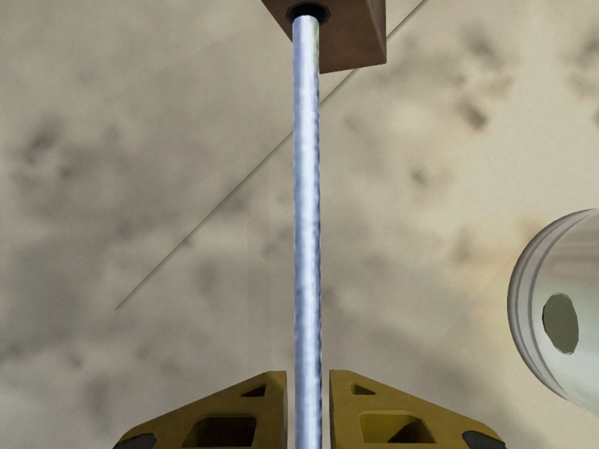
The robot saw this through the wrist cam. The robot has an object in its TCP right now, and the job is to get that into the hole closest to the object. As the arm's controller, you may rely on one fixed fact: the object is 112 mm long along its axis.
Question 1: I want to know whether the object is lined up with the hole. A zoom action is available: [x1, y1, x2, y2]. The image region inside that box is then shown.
[230, 0, 410, 180]
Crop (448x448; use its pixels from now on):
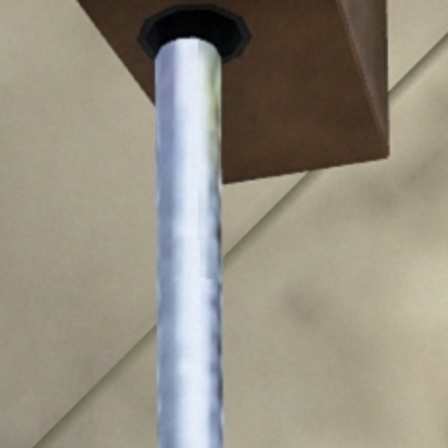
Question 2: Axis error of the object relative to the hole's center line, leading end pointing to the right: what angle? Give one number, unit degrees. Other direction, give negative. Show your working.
Leading end at (187,53)
30 mm back along its center line: (190,364)
If it were straight, that would be at (188,362)
The difference has a component of 1.5 px to the right
At about 10.66 px/mm, that's 1.5 / 10.66 = 0.1 mm
Its tail end leans asin(0.1 / 30) = 0° that way
Final answer: 0
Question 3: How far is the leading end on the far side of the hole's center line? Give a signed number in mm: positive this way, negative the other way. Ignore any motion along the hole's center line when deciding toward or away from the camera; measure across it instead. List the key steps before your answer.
Leading end at (187,53), hole at (194,38)
Gap along the axis ≈ 2.4 mm
Pushed straight in, it lands at (187,29)
Its miss has a component of 9.4 px nearer to the camera
Scale that way ≈ 6.11 px/mm
Offset = 9.4 / 6.11 = 1.5 mm
Final answer: -1.5
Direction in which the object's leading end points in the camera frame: [-0.01, -1.00, 0.04]
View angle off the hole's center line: 59°
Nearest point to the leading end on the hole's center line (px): (194,61)
